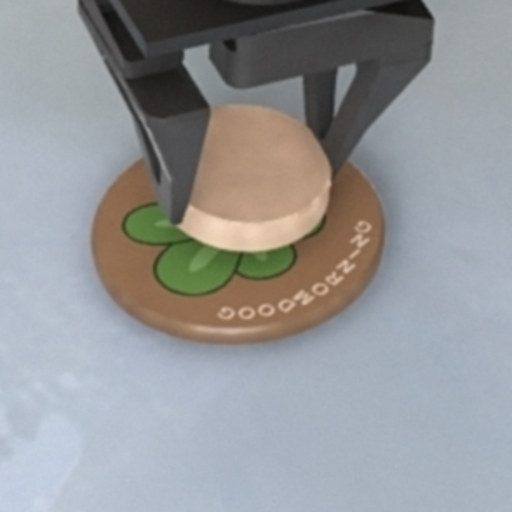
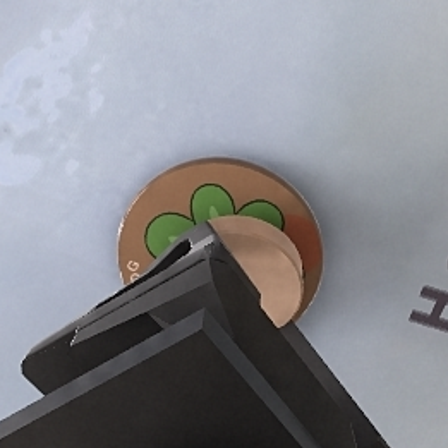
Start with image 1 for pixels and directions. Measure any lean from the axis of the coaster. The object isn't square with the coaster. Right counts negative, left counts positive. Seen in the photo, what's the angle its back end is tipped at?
-6°
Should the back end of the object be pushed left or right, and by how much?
Left, 6°
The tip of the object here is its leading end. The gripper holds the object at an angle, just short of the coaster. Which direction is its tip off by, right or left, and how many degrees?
Left, 6 degrees
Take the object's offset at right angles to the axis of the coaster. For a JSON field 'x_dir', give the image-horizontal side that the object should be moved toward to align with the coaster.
left
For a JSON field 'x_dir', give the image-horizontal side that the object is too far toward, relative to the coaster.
right
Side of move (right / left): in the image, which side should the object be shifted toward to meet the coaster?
Left
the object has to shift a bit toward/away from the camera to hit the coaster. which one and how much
toward, 9.6 mm
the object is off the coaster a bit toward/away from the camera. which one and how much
away, 9.6 mm
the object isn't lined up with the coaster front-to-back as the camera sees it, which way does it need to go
forward, toward the camera
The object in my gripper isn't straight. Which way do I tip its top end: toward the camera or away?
Away from the camera.
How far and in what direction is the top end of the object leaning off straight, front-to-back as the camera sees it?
3° toward the camera
